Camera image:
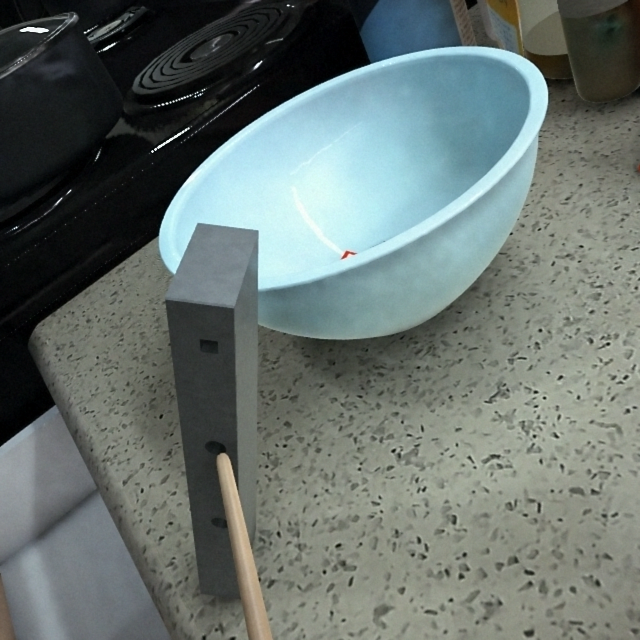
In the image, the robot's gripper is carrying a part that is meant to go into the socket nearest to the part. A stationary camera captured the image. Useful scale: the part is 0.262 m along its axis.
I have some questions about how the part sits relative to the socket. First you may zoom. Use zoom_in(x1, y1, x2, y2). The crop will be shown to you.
zoom_in(120, 400, 280, 560)
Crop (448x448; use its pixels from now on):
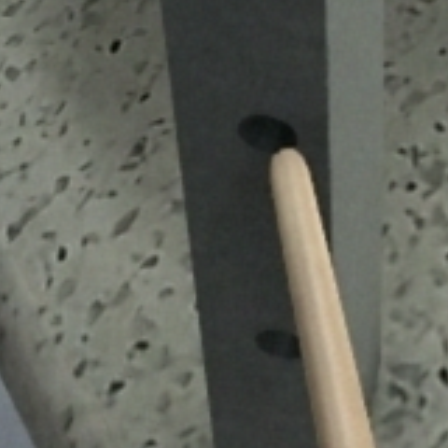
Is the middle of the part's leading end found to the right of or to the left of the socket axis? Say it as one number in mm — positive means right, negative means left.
+2.1
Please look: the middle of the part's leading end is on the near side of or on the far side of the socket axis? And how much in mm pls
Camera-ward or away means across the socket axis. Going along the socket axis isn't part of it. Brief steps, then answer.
Leading end at (284, 152), socket at (267, 134)
Gap along the axis ≈ 4.7 mm
Pushed straight in, it lands at (295, 112)
Its miss has a component of 27.9 px to the near side
Scale that way ≈ 5.96 px/mm
Offset = 27.9 / 5.96 = 4.7 mm
Answer: Near side, 4.7 mm
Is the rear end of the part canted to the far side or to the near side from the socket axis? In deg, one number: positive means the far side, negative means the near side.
+2
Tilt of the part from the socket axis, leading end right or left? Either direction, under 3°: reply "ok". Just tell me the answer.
Left
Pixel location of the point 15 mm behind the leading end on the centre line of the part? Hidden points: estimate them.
(314, 296)
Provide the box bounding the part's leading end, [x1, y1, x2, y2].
[267, 143, 301, 161]
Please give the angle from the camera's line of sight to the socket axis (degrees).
56°
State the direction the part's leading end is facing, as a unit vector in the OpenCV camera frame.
[-0.27, -0.74, 0.61]
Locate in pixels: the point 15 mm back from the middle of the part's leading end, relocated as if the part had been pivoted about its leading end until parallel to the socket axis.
(247, 290)
